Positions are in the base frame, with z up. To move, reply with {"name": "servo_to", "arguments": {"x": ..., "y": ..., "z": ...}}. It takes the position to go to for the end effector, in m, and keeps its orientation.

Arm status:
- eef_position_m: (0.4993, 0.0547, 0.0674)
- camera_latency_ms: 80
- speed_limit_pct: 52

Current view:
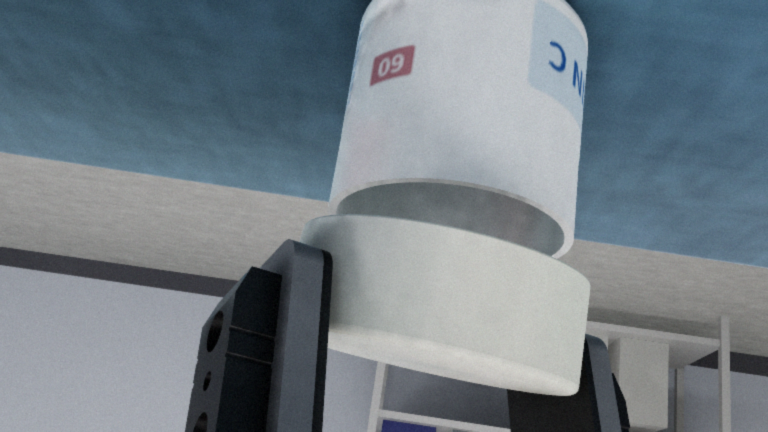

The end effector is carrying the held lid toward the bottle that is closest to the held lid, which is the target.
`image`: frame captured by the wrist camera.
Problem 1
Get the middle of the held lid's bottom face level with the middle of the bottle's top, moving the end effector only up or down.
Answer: {"name": "servo_to", "arguments": {"x": 0.4993, "y": 0.0547, "z": 0.0587}}
